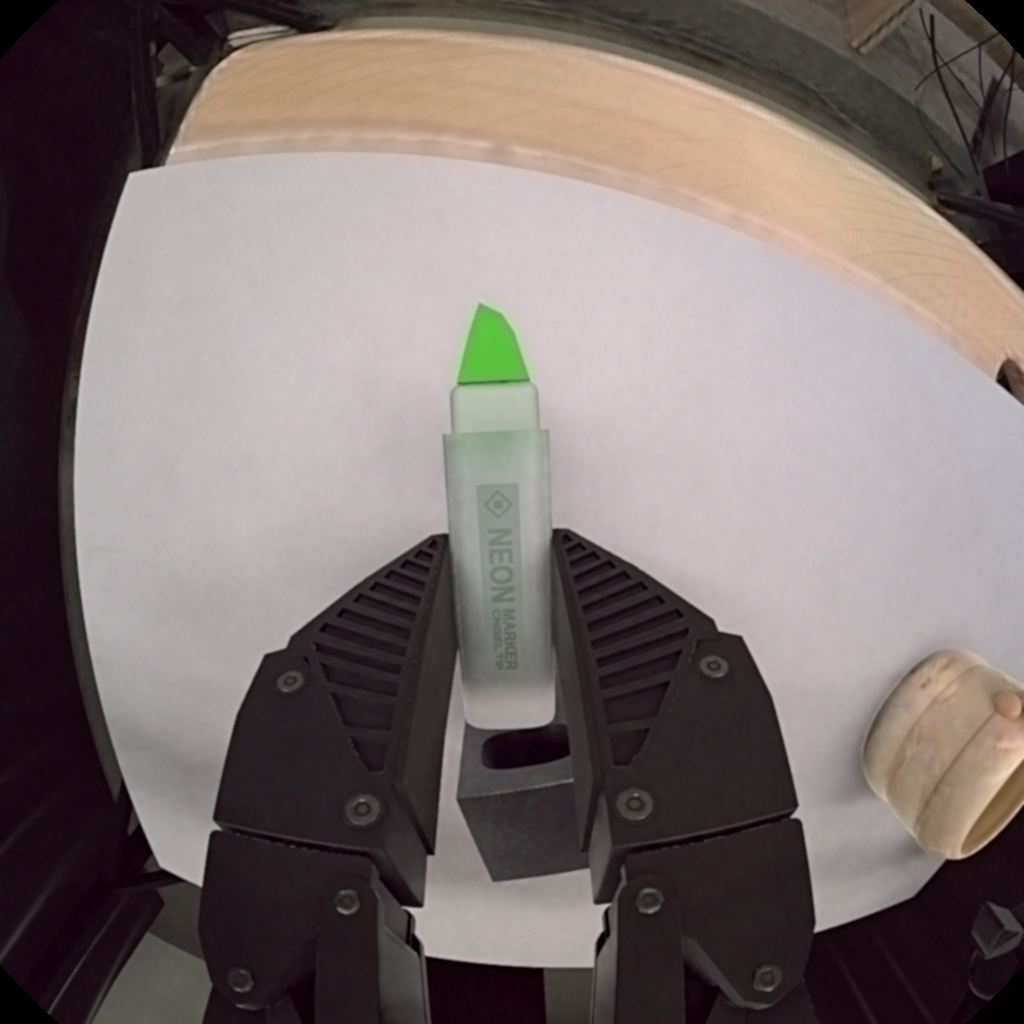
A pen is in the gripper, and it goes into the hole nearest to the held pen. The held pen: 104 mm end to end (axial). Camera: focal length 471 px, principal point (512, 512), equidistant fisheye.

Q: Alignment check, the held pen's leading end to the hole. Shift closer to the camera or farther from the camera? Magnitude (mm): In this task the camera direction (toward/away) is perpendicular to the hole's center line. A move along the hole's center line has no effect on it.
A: closer, 6 mm
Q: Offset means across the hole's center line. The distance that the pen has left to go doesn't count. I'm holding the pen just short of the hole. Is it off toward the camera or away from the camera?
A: It's off away from the camera.
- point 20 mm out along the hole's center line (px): (512, 686)
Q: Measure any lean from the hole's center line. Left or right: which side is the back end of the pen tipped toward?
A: Right
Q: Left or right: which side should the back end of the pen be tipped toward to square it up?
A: Left
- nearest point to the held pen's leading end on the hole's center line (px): (523, 727)
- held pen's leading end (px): (510, 716)
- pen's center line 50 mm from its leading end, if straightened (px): (465, 543)
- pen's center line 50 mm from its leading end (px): (500, 537)
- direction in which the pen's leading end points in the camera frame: [0.04, 0.98, 0.19]
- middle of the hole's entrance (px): (528, 746)
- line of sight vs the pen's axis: 54 deg
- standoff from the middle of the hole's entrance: 7 mm
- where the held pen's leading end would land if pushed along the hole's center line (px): (515, 735)
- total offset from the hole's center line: 7 mm
